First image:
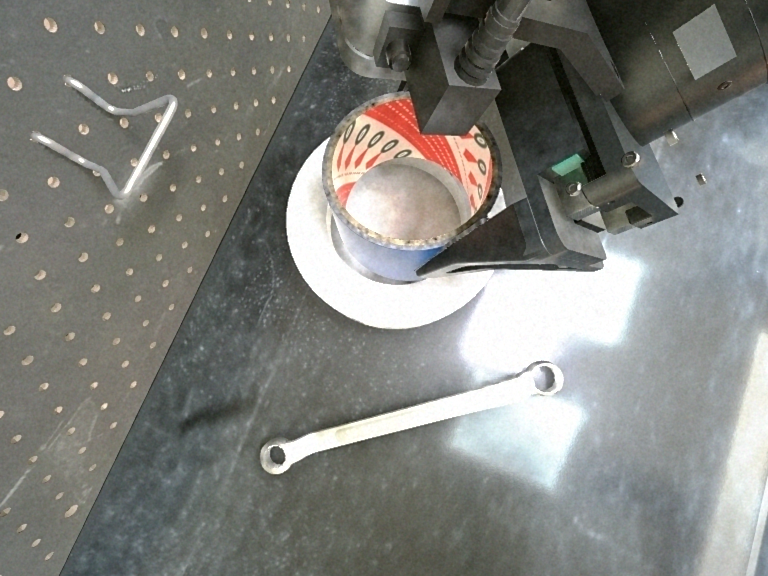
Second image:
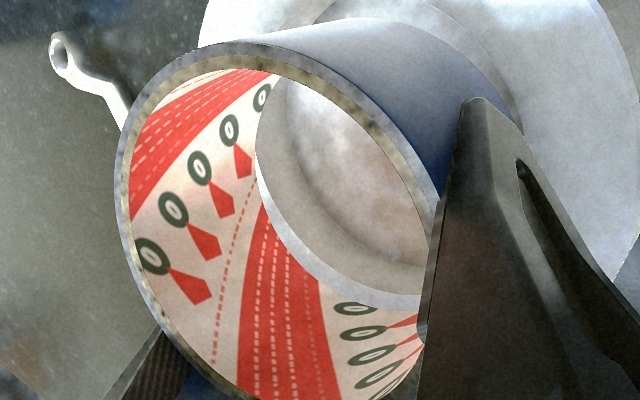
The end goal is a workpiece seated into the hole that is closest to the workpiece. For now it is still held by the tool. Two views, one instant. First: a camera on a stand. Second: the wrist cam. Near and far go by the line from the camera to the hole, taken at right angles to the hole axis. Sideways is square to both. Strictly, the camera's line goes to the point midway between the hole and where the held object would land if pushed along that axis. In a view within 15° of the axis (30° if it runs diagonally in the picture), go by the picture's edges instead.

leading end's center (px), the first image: (407, 212)
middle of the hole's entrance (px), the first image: (396, 215)
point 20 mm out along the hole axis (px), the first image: (397, 203)
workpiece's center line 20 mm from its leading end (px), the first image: (409, 195)
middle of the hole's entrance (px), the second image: (370, 153)
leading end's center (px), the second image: (368, 182)
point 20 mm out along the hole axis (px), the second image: (327, 177)
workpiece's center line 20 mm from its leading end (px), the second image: (330, 207)
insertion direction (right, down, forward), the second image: [0.59, -0.36, 0.73]
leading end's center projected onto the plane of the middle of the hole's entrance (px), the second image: (379, 176)
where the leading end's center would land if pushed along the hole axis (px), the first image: (407, 215)
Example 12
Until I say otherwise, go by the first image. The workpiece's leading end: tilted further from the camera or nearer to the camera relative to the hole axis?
nearer
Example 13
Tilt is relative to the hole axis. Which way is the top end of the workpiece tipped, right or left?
It's tipped left.
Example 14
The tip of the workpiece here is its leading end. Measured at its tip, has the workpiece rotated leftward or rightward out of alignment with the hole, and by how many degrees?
Rightward, 1.8°
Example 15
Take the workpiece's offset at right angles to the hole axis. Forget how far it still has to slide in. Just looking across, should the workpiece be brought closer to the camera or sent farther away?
closer
